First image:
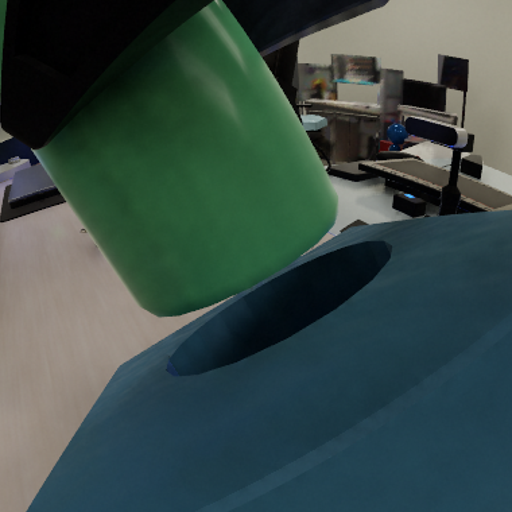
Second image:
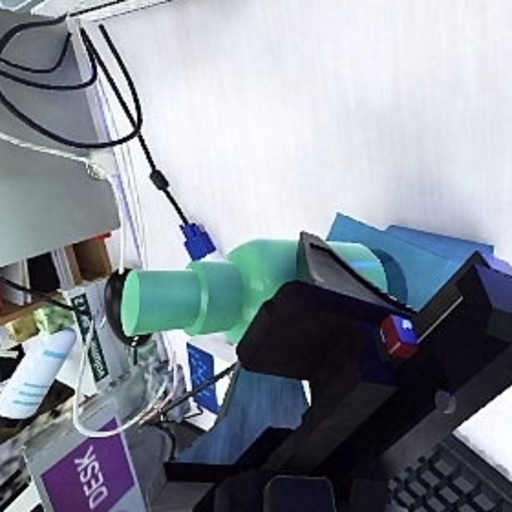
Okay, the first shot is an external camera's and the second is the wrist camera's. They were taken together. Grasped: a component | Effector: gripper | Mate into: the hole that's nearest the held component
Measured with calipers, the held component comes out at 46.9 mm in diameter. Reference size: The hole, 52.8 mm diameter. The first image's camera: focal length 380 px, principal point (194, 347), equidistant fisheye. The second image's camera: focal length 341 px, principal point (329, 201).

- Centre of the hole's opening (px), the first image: (274, 300)
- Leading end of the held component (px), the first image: (239, 253)
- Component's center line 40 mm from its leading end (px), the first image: (138, 90)
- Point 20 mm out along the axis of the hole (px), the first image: (225, 217)
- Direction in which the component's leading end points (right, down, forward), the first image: [0.51, 0.77, 0.39]
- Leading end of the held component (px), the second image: (354, 285)
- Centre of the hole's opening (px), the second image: (366, 293)
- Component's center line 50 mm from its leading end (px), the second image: (280, 291)
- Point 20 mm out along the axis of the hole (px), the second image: (344, 289)
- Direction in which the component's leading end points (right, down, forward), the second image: [0.72, 0.12, 0.68]
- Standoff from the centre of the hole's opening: 12.1 mm
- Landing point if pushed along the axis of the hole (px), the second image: (367, 288)
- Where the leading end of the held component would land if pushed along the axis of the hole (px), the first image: (267, 301)

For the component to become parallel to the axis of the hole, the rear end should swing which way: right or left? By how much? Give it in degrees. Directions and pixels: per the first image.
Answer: Left, 1°

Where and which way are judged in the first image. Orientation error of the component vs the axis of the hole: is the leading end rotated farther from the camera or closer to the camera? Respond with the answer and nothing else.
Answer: Farther

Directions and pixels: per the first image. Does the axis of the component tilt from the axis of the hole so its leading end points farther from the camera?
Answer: Yes

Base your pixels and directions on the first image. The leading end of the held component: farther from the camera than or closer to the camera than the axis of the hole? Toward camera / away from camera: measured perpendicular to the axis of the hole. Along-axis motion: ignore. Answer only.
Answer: Farther

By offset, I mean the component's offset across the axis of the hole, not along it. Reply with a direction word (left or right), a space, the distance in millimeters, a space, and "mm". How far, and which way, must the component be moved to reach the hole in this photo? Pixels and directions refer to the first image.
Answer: right 1.4 mm

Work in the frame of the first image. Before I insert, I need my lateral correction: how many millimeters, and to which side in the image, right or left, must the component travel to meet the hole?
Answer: 1.4 mm, right
